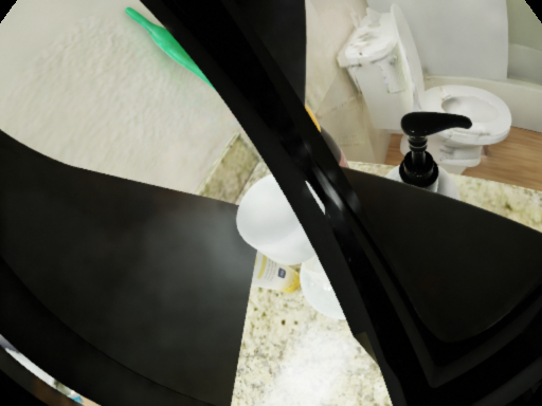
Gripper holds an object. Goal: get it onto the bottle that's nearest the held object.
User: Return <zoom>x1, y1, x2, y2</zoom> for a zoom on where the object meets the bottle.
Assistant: <zoom>230, 190, 380, 340</zoom>
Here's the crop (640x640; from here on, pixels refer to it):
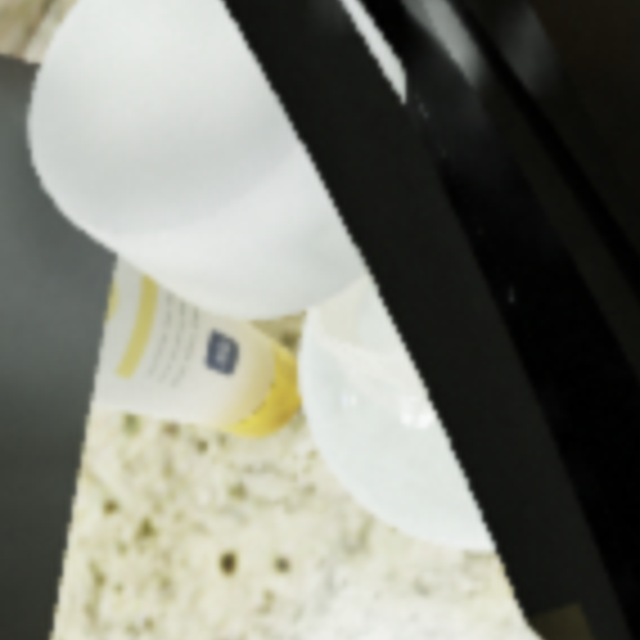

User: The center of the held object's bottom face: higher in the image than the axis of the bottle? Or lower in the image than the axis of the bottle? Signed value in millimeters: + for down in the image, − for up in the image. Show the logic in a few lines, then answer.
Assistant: Leading end at [276, 167], bottle at [386, 270]
Gap along the axis ≈ 31.0 mm
Pushed straight on, it lands at [389, 274]
Its miss has a component of 4.1 px down in the image
Scale that way ≈ 7.91 px/mm
Offset = 4.1 / 7.91 = 0.5 mm
Answer: 0.5

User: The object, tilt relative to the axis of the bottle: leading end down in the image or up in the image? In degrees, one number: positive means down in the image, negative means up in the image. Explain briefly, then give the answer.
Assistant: Leading end at [276, 167]
10 mm back along its center line: [225, 116]
If it were straight, that would be at [223, 117]
The difference has a component of 1.2 px up in the image
At about 10.35 px/mm, that's 1.2 / 10.35 = 0.1 mm
Its back end leans asin(0.1 / 10) = 1° that way, so its leading end points down in the image
Answer: 1

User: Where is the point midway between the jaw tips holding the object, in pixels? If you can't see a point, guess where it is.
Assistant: [203, 49]

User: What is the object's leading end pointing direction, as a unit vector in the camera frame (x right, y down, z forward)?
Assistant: [0.50, 0.51, 0.70]

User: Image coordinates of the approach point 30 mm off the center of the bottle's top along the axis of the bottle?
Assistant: [276, 167]

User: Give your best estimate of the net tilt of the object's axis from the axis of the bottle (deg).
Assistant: 1
